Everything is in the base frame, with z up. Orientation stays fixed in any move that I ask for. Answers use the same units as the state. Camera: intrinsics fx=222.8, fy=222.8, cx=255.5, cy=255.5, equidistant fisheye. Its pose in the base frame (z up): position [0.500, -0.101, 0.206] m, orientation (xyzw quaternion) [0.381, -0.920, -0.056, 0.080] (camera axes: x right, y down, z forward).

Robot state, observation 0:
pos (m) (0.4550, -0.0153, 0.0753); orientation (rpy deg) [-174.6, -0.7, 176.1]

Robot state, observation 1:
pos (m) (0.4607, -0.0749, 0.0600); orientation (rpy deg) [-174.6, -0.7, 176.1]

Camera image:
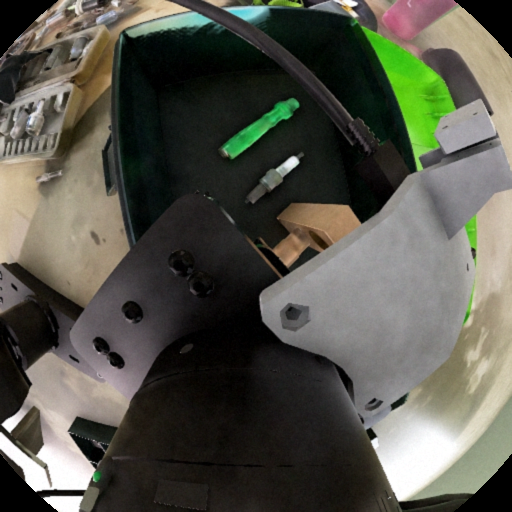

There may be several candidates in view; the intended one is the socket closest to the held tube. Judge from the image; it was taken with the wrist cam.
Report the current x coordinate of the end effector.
0.4607
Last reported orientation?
[-174.6, -0.7, 176.1]
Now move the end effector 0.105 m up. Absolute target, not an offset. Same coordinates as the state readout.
(0.4607, -0.0749, 0.1650)
